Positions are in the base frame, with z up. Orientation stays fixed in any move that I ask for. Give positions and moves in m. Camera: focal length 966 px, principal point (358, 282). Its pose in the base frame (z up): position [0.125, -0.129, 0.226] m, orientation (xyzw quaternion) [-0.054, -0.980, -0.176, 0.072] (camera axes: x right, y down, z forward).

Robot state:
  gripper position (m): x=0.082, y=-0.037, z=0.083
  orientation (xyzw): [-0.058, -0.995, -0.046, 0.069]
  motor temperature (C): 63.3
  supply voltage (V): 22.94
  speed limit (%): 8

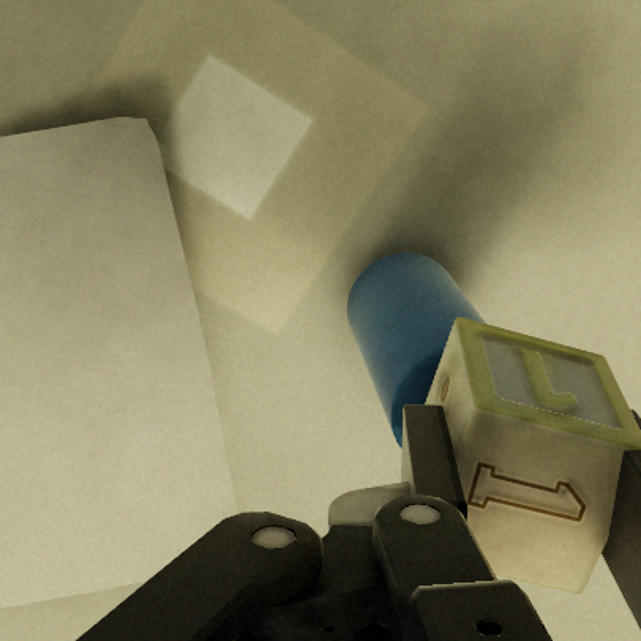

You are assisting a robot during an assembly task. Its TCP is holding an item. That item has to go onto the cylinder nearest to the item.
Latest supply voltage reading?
22.94 V

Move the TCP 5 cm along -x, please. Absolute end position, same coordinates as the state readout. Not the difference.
x=0.032, y=-0.037, z=0.083
